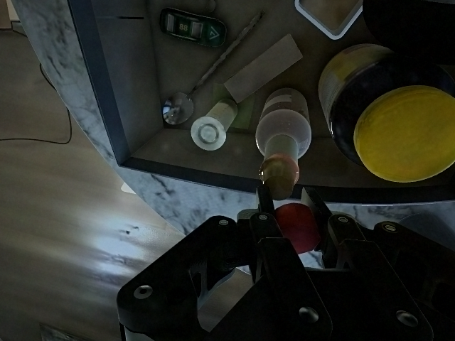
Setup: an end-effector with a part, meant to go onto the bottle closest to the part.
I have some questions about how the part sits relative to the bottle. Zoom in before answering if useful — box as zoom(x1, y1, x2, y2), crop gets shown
zoom(240, 150, 350, 260)
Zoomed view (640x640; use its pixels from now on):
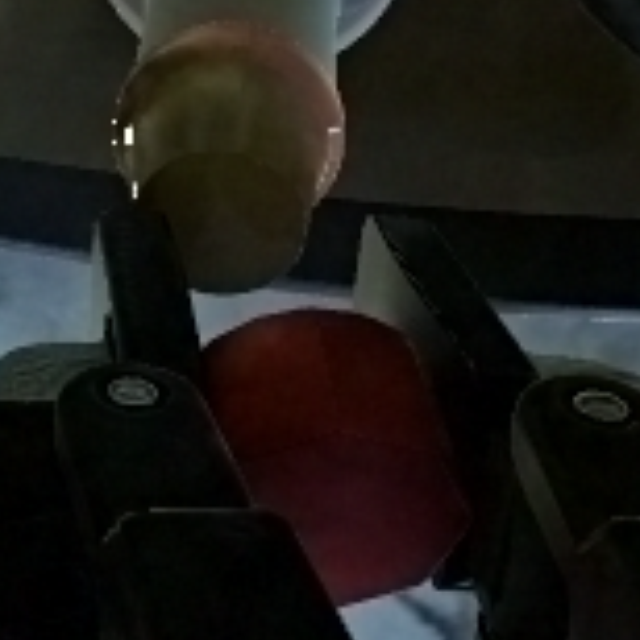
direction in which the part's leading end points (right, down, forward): [0.03, -0.60, 0.80]
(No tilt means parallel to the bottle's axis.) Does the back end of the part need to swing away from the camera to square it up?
No
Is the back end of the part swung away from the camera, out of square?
Yes
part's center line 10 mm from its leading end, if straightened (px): (301, 472)
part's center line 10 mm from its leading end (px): (320, 484)
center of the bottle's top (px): (218, 225)
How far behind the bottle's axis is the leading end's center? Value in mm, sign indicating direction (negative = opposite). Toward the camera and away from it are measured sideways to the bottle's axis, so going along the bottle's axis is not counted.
+4.0
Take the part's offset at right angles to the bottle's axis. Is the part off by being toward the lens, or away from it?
Away from the lens, 4.0 mm.
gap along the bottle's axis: 22.8 mm
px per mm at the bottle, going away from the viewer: 8.0
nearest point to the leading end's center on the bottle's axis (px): (205, 356)
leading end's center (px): (302, 400)
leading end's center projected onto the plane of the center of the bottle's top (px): (304, 263)
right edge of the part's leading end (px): (433, 395)
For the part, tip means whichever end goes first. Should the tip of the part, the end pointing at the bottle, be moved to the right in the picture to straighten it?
Yes
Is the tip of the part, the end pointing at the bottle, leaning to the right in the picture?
No
